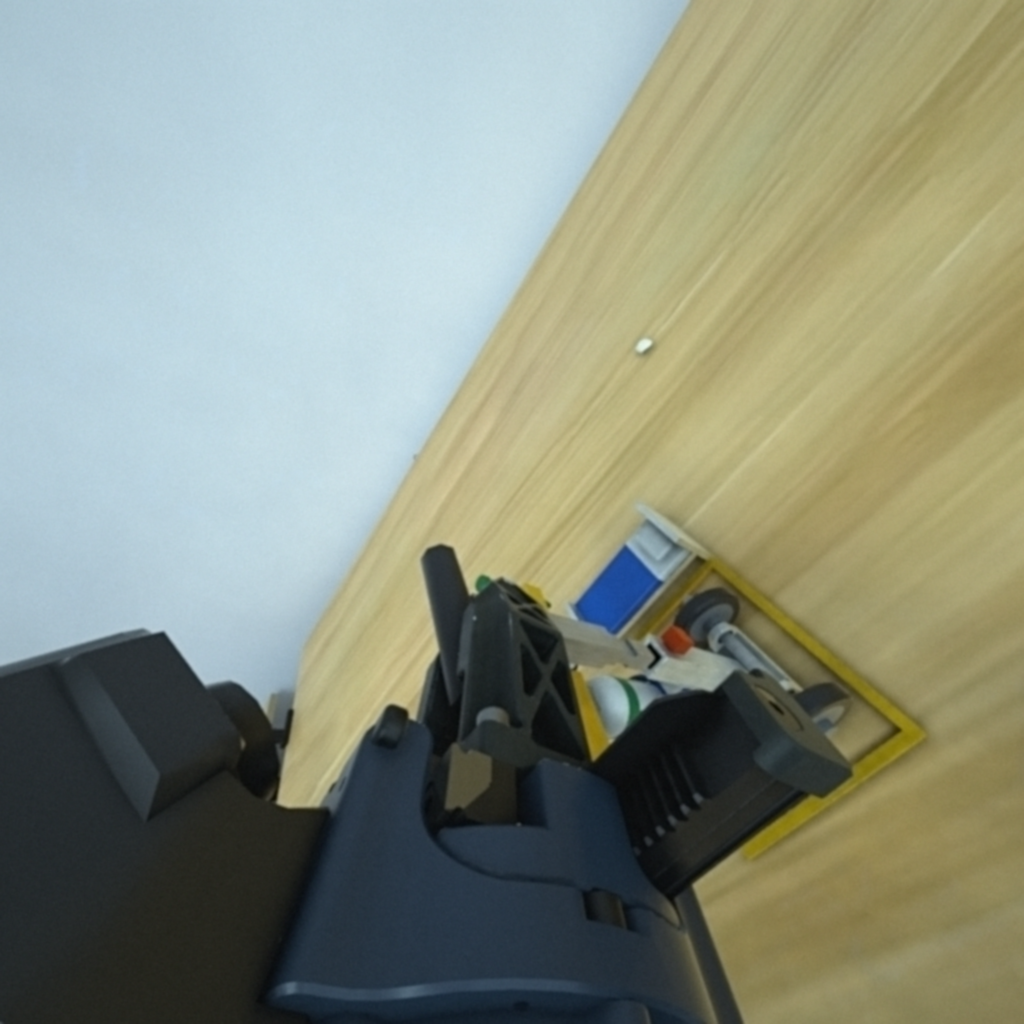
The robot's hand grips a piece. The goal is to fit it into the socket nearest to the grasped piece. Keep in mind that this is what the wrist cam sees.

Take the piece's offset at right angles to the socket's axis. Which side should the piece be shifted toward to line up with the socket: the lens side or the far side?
the far side
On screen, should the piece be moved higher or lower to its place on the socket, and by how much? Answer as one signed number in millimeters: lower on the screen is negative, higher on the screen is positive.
+0.9 mm
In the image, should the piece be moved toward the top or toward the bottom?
Top
